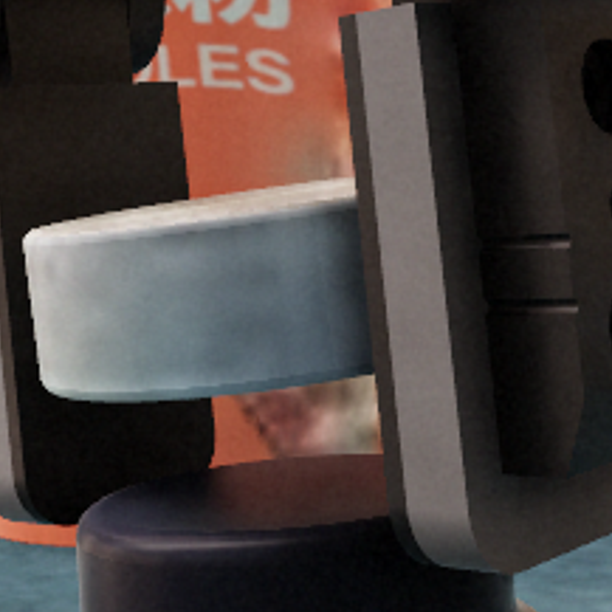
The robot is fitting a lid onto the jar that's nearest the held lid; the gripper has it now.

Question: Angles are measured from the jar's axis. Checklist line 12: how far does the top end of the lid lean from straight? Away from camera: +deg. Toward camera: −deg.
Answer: -2°
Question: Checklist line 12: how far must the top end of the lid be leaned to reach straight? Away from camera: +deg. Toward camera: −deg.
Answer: 2°
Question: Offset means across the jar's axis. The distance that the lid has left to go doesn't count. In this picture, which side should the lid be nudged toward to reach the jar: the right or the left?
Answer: It should be nudged toward the left.
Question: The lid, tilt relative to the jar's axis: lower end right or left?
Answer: Right
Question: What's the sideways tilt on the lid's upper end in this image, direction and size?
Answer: Left, 3°
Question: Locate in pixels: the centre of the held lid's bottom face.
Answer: [292, 349]
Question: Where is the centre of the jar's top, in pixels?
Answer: [289, 488]
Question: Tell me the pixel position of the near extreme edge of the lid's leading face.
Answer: [297, 389]
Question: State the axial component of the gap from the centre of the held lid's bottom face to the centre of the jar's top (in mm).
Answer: 11.1 mm
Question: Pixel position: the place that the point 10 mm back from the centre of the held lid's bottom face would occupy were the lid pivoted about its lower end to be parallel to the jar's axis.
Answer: [281, 225]
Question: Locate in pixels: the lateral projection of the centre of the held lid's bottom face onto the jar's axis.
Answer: [277, 349]
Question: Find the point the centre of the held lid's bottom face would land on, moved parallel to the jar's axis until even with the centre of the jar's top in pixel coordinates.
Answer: [303, 489]
